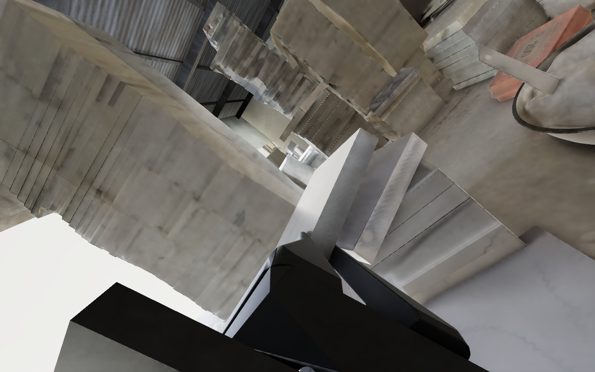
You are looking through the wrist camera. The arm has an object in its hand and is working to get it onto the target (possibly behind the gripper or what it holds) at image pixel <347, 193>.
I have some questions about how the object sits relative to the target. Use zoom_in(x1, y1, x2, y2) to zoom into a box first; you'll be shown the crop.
zoom_in(120, 22, 470, 372)
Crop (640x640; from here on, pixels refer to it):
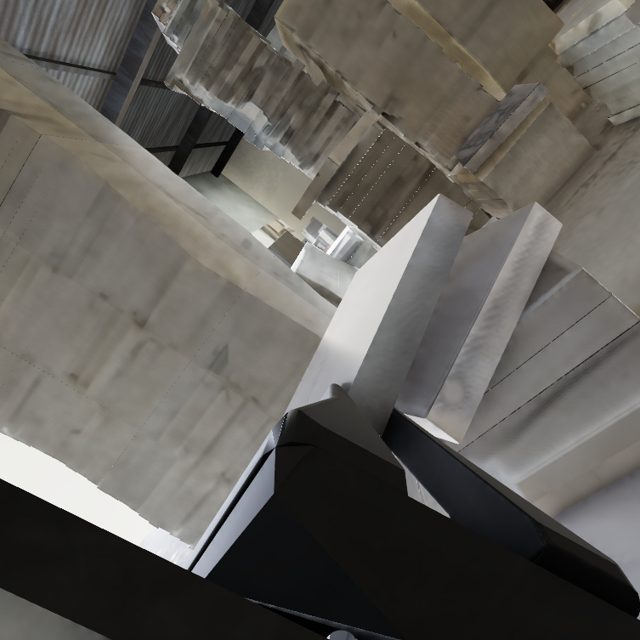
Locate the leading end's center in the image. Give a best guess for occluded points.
[373, 345]
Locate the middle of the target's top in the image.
[416, 314]
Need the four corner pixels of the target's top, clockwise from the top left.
[413, 262], [540, 197], [424, 418], [329, 397]
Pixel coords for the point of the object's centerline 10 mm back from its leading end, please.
[354, 334]
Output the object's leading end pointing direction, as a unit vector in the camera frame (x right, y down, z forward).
[0.86, 0.50, 0.10]
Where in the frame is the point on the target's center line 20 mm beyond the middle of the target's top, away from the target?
[384, 289]
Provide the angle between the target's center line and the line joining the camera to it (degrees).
70
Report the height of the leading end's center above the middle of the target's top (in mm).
11.2
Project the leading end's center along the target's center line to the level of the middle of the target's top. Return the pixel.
[392, 359]
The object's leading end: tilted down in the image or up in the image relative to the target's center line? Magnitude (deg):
7° up
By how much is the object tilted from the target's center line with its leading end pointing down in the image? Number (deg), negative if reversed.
-7
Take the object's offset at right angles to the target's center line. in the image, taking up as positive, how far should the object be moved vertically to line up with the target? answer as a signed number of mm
+23.6 mm
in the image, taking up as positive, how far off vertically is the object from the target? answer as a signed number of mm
-23.6 mm
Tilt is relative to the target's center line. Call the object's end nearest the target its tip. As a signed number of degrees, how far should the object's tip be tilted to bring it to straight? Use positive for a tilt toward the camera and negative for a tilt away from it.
-2°
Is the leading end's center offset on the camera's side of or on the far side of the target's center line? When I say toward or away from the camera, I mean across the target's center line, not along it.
Camera's side
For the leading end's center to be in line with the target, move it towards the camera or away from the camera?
Away
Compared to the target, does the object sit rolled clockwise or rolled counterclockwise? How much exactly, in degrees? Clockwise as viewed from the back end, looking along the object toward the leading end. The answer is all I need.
3° counterclockwise
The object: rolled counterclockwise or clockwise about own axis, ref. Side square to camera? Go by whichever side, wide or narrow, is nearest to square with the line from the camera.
Counterclockwise
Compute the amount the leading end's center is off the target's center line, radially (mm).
26.0
